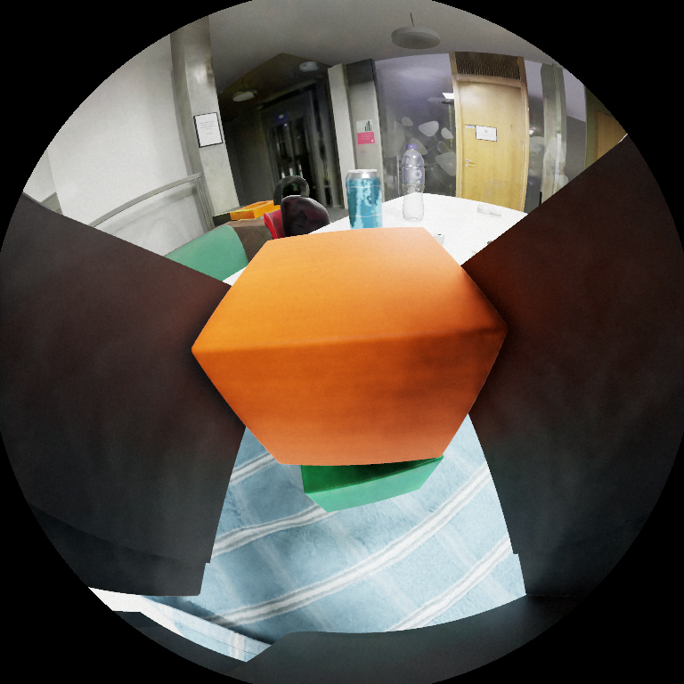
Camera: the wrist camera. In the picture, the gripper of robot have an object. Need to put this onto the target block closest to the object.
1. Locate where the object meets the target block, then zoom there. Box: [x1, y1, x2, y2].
[150, 200, 550, 600]
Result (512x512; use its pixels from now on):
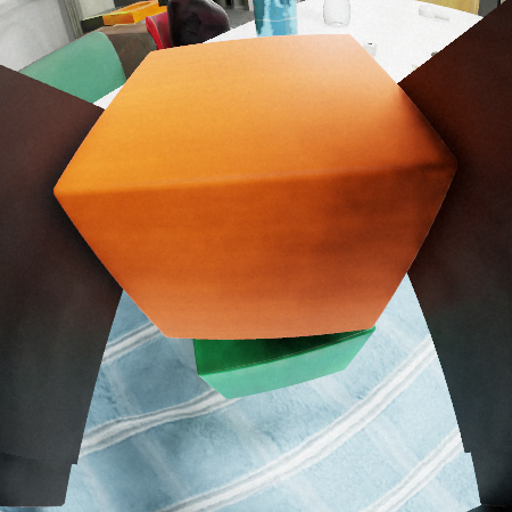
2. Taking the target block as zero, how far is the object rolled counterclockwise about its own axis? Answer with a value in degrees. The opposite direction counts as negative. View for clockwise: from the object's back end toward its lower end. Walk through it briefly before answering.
Across its lower end, its midline runs from (178, 255) to (355, 245)
Matched to the target block, that would run from (177, 271) to (349, 230)
So it's rolled about 12° clockwise
Answer: -12
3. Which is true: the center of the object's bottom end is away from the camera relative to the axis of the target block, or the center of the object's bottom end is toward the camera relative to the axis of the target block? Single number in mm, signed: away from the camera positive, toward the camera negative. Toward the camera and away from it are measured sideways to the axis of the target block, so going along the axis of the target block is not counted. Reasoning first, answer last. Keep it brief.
Lower end at (266, 252), target block at (268, 278)
Gap along the axis ≈ 11.1 mm
Pushed straight on, it lands at (268, 272)
Its miss has a component of 5.8 px away from the camera
Scale that way ≈ 2.84 px/mm
Offset = 5.8 / 2.84 = 2.0 mm
Answer: 2.0
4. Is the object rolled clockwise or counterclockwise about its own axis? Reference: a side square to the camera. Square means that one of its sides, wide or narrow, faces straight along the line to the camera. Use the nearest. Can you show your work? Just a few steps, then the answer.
Across its lower end, its midline runs from (178, 255) to (355, 245)
Square to the camera, that would run from (177, 259) to (354, 241)
So it's rolled about 3° clockwise
Answer: clockwise
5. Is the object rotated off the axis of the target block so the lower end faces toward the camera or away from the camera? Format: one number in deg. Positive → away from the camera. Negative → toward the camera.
0
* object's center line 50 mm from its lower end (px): (248, 77)
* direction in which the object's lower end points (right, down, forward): [0.10, 0.73, 0.67]
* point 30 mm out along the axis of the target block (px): (261, 212)
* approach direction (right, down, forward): [0.10, 0.74, 0.67]
